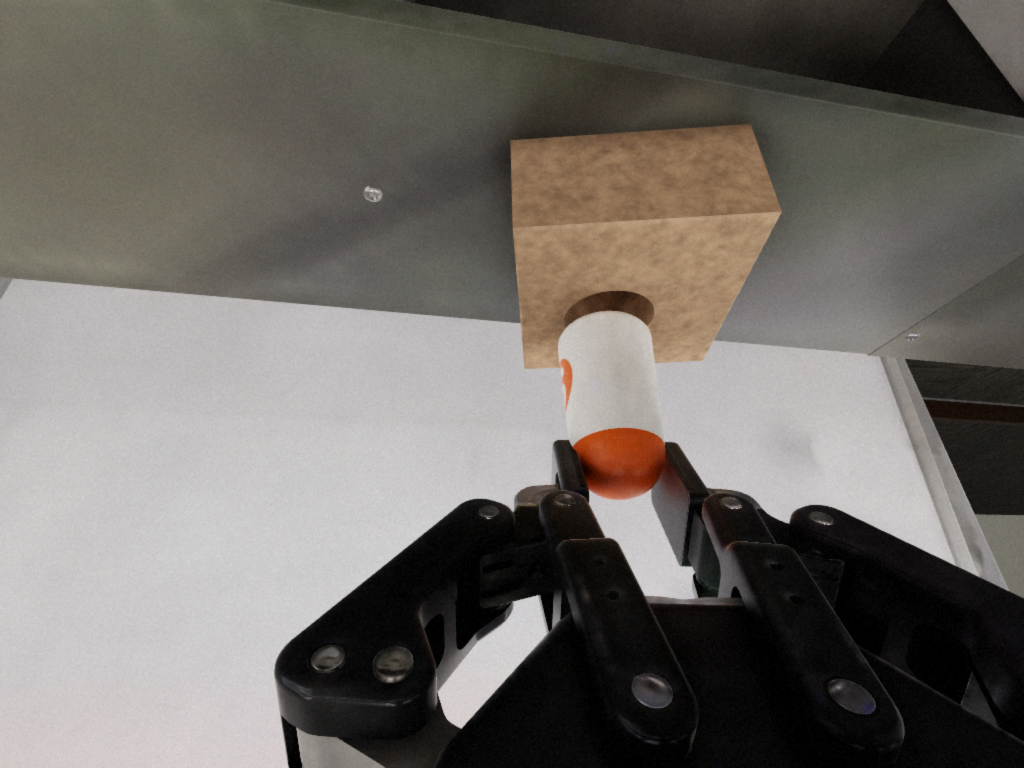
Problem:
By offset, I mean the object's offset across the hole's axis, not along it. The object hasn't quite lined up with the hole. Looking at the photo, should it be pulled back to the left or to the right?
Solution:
It should be pulled back to the right.

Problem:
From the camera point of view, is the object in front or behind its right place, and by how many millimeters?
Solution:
In front, 6 mm

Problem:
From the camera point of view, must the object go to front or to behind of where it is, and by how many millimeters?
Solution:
To behind, 6 mm

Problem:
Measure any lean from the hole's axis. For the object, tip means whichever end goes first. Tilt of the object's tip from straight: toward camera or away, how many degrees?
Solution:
Away, 9°

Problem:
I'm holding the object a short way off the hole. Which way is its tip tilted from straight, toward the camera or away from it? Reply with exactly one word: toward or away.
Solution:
away
